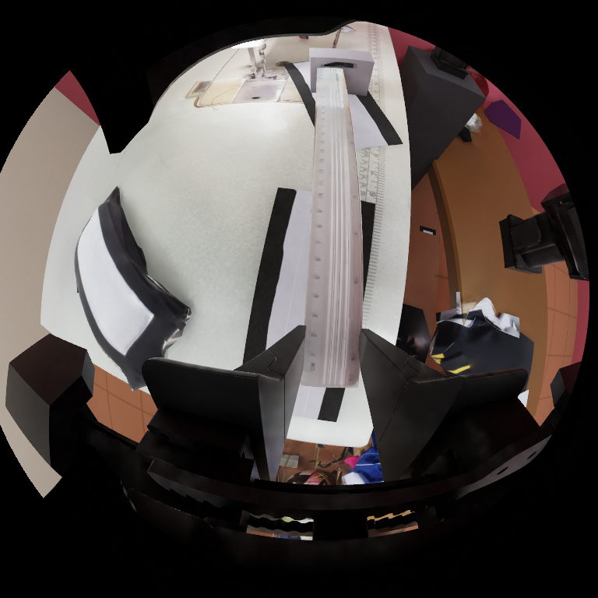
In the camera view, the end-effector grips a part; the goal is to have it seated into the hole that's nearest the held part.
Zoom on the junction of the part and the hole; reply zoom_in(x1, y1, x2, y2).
zoom_in(290, 50, 390, 150)
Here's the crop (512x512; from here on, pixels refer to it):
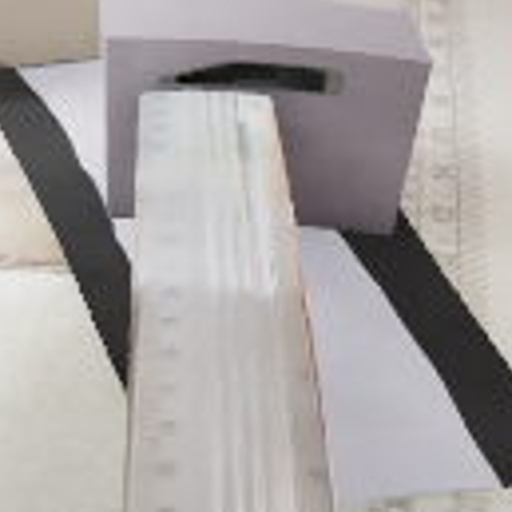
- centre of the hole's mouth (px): (251,75)
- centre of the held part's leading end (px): (205,94)
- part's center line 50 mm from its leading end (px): (212,177)
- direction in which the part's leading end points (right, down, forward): [0.06, -0.99, 0.15]
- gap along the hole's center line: 2.4 mm
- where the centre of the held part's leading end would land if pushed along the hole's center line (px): (204,90)
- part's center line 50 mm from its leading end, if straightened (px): (222,199)
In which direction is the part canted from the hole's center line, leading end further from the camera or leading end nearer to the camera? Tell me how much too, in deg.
further, 7 degrees
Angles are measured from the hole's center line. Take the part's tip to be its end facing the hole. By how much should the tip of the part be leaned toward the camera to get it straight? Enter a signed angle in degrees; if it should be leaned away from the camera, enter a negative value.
7°
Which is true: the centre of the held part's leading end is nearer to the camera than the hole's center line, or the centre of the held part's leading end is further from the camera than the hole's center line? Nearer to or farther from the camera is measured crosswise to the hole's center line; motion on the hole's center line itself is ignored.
further
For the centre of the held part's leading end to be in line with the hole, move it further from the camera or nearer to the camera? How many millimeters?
nearer, 3.1 mm
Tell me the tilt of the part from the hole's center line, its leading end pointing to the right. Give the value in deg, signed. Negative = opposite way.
1
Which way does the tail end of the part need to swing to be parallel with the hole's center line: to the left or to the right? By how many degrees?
right, 1 degree
